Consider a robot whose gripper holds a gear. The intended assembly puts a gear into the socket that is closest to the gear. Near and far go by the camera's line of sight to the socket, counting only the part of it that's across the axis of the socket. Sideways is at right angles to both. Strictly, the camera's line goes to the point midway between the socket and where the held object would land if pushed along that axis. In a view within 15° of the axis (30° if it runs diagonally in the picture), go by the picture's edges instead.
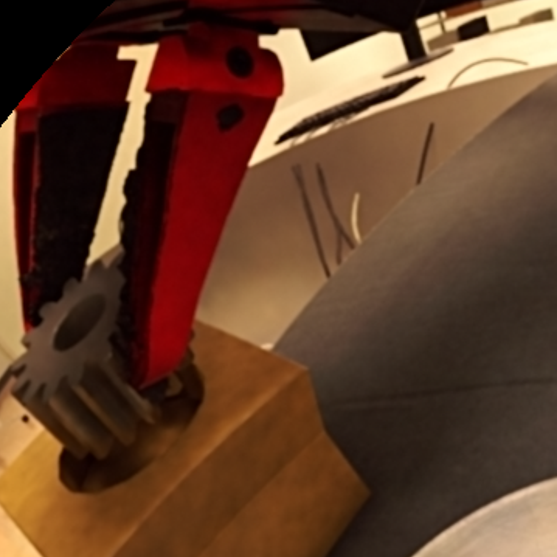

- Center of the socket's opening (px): [128, 421]
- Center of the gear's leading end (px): [125, 383]
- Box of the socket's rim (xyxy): [58, 360, 204, 493]
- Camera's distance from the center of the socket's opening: 18.8 cm
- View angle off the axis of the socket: 59.0 degrees
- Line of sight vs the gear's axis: 53.0 degrees
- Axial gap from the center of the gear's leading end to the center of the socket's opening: 5.4 mm
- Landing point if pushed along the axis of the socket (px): [133, 399]
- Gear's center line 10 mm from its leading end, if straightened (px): [111, 353]
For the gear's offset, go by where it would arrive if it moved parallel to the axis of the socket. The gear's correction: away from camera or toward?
Toward the camera.
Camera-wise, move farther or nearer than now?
Nearer
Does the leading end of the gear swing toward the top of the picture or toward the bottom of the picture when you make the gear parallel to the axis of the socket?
Down
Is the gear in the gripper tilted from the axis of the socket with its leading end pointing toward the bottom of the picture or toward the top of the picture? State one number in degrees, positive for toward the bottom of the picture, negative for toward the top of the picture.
-10.0
